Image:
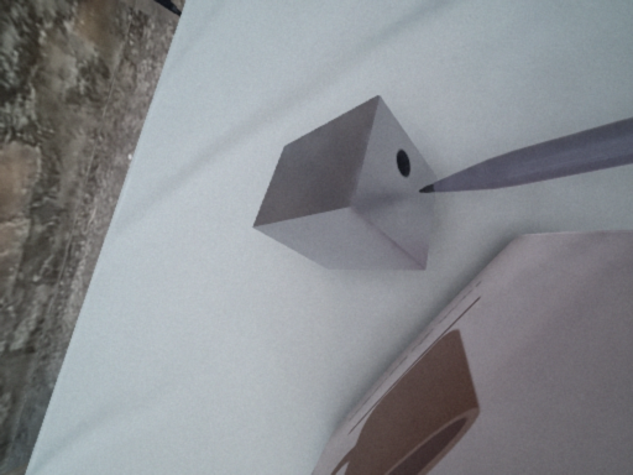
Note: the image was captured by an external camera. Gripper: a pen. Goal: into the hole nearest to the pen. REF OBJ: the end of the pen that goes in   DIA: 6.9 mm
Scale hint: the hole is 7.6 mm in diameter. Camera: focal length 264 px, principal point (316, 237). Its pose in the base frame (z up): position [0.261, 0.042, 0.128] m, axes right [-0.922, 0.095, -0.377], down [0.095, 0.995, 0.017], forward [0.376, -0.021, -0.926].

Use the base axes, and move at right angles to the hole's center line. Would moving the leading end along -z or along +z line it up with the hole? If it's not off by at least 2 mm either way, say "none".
+z

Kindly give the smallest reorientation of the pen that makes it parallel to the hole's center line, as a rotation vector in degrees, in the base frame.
[0, -5, 0]

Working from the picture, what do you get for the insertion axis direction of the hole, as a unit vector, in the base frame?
[0.92, 0.00, -0.40]

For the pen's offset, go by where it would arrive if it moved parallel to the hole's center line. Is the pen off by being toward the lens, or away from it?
Away from the lens, 4 mm.

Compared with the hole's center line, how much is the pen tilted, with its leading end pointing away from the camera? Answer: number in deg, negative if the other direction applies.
5

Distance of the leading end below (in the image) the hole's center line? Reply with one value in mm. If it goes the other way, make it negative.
9

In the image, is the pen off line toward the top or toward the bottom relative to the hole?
Toward the bottom

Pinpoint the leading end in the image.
(419, 191)

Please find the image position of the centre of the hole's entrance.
(403, 163)

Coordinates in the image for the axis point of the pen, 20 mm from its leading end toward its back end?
(497, 172)

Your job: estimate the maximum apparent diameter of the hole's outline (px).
27

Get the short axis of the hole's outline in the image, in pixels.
12

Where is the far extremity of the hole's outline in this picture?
(409, 162)

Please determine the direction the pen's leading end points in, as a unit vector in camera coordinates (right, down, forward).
[-0.62, 0.08, 0.78]

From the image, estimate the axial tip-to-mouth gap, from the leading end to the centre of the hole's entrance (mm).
1

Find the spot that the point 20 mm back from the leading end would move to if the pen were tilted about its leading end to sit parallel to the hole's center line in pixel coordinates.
(499, 174)

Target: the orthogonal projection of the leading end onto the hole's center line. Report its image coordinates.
(407, 162)

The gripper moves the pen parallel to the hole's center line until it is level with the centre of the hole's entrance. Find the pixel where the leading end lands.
(415, 192)
